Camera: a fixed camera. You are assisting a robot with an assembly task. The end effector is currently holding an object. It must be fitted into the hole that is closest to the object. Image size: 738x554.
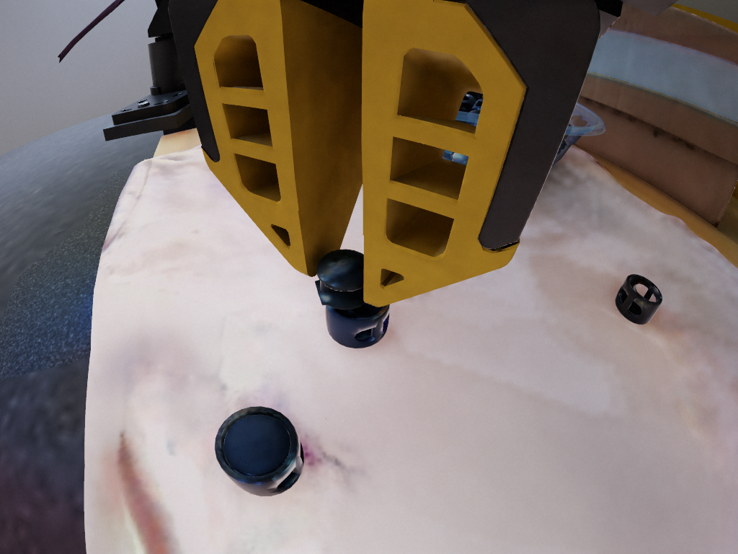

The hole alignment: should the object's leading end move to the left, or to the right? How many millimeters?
3.3 mm right
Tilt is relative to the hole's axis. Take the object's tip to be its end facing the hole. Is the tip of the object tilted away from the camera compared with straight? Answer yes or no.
yes
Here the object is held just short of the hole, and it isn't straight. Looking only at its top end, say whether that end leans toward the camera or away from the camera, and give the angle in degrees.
Toward the camera, 4°
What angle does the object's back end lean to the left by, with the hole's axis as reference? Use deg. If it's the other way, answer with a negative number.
-2
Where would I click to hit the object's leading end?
[344, 289]
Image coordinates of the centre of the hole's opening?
[357, 298]
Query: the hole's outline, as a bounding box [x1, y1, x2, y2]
[331, 281, 384, 318]
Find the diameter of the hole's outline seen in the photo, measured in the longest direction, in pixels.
53
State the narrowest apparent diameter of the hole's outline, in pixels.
37
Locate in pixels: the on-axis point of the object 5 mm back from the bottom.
[344, 274]
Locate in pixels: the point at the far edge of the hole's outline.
[357, 281]
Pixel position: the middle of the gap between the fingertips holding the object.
[351, 278]
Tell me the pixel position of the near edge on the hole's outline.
[358, 318]
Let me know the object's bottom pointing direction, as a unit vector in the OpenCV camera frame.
[-0.07, 0.72, 0.69]
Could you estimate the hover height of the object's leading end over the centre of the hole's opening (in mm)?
3.2
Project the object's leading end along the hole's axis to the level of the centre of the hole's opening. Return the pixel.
[344, 299]
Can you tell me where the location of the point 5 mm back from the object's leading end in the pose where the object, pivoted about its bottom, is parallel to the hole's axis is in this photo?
[344, 273]
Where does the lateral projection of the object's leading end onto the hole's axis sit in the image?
[357, 289]
